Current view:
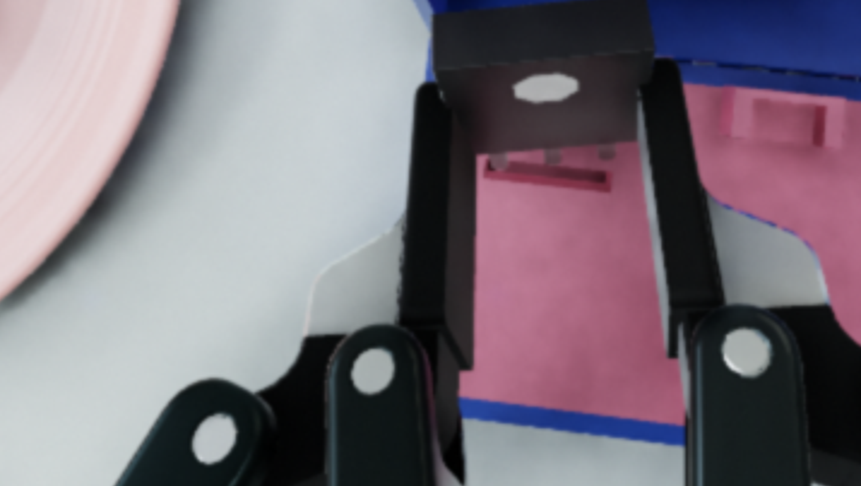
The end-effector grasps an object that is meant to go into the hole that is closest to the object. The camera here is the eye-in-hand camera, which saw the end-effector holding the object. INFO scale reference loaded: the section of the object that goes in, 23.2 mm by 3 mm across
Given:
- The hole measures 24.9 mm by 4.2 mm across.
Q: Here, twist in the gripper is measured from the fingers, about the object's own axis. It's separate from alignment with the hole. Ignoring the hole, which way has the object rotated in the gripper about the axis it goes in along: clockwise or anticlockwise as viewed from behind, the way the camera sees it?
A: anticlockwise

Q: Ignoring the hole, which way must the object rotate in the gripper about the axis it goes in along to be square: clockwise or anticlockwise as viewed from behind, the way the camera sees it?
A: clockwise

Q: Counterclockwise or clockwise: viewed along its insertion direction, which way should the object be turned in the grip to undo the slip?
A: It should be turned clockwise in the grip.

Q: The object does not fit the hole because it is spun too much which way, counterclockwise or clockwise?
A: counterclockwise

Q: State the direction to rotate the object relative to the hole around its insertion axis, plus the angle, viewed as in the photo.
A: clockwise, 11°

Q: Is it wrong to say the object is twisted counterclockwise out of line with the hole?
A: No

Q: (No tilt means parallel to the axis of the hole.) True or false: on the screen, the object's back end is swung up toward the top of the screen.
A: True

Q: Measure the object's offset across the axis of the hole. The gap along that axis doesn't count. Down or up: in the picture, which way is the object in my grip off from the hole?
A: up

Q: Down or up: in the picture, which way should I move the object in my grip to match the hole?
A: down

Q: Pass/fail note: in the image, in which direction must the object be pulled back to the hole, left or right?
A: Left

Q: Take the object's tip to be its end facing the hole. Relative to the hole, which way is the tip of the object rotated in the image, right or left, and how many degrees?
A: Right, 3 degrees

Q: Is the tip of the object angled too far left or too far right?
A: Too far right
